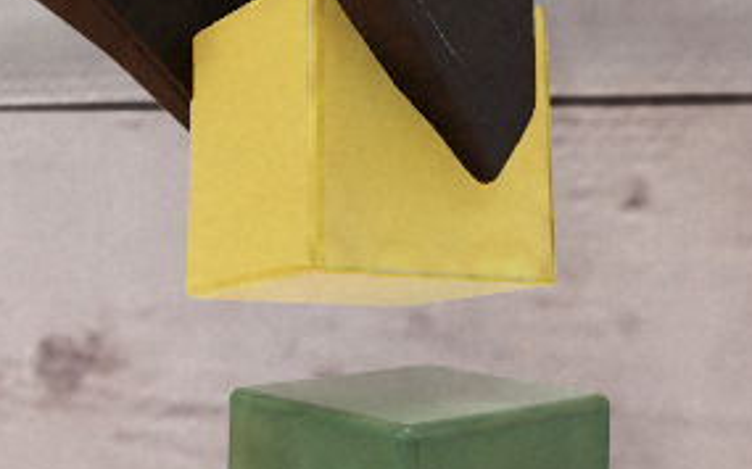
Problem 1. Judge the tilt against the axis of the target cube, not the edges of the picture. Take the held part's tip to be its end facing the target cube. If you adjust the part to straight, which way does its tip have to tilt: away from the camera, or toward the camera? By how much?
Away from the camera, 11 degrees
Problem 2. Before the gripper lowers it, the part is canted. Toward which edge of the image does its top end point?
Left
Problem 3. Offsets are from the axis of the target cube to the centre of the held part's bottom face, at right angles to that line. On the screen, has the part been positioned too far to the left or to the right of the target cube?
It has been positioned too far to the left.
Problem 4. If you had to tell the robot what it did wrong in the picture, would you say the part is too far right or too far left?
I'd say it's too far left.
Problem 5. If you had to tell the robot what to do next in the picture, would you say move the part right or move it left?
I'd say move it right.
